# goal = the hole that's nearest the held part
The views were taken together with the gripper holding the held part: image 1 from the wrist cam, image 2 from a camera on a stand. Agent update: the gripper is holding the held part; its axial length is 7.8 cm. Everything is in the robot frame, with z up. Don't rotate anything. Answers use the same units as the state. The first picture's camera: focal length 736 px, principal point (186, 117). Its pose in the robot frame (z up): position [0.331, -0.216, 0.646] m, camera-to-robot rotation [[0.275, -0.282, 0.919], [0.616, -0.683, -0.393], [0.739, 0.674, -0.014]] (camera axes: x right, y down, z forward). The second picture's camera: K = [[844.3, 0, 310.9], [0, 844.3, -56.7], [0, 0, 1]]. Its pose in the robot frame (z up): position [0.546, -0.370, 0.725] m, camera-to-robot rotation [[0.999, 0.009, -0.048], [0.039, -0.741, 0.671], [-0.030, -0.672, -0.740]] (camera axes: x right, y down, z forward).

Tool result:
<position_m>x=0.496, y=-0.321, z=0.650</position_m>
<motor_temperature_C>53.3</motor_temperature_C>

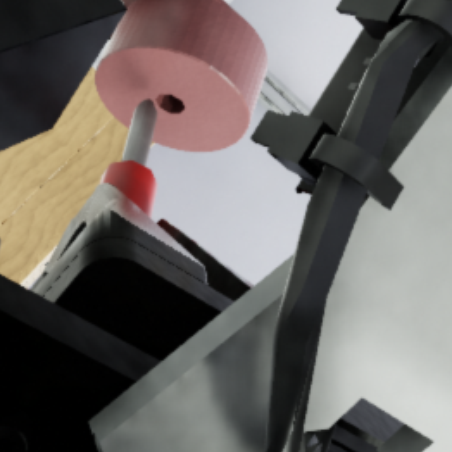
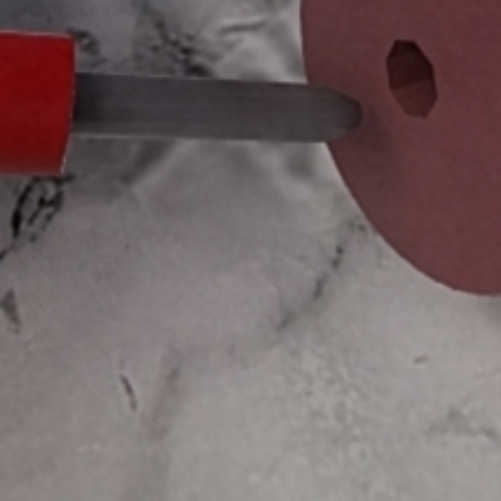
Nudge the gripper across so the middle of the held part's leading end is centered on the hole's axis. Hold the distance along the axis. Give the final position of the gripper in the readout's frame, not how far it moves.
x=0.499, y=-0.321, z=0.657
